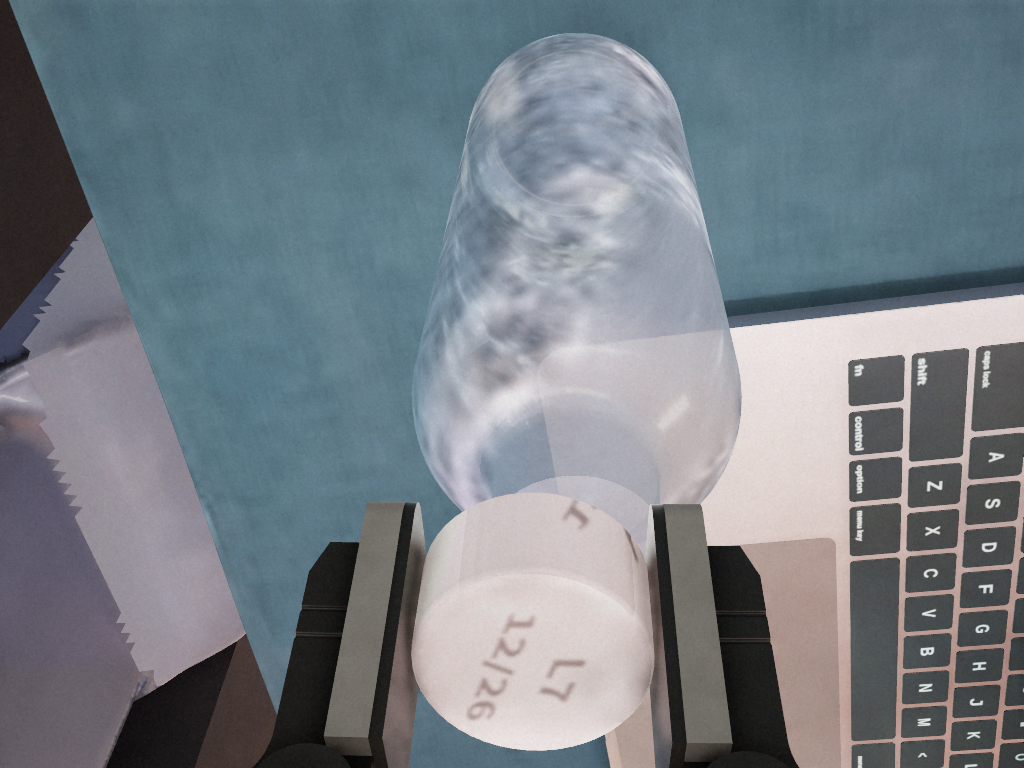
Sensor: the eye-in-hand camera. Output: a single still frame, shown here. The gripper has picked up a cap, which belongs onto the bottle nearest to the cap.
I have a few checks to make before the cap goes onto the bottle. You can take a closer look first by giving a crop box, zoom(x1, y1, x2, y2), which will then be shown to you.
zoom(400, 350, 790, 740)
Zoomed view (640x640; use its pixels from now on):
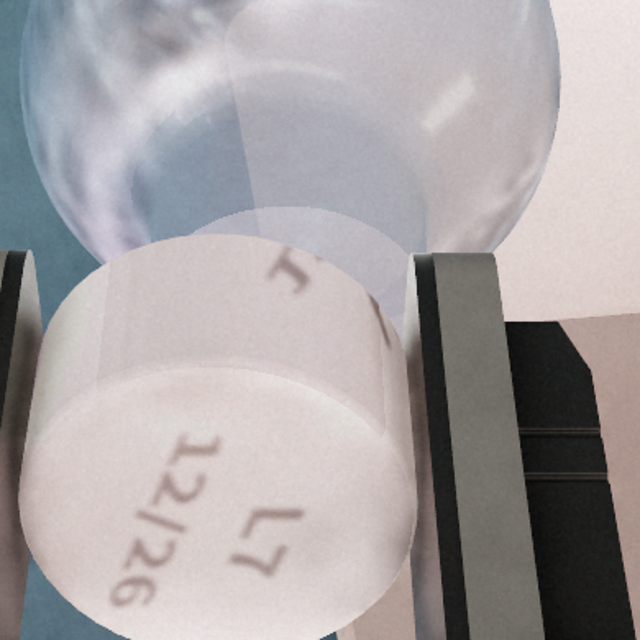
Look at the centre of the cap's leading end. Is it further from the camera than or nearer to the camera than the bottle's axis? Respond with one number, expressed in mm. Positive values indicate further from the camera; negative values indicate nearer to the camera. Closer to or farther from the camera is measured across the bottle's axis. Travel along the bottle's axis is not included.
0.4
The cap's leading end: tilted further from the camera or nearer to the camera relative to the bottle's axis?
further
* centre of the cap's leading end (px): (222, 383)
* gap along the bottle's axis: 8.1 mm
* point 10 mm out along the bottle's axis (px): (287, 397)
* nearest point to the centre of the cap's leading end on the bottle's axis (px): (287, 381)
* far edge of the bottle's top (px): (283, 423)
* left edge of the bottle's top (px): (142, 313)
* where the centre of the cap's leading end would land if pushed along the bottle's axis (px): (225, 320)
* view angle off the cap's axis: 40 deg
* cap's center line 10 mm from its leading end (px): (218, 462)
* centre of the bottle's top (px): (287, 318)
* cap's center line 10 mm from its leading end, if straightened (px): (217, 468)
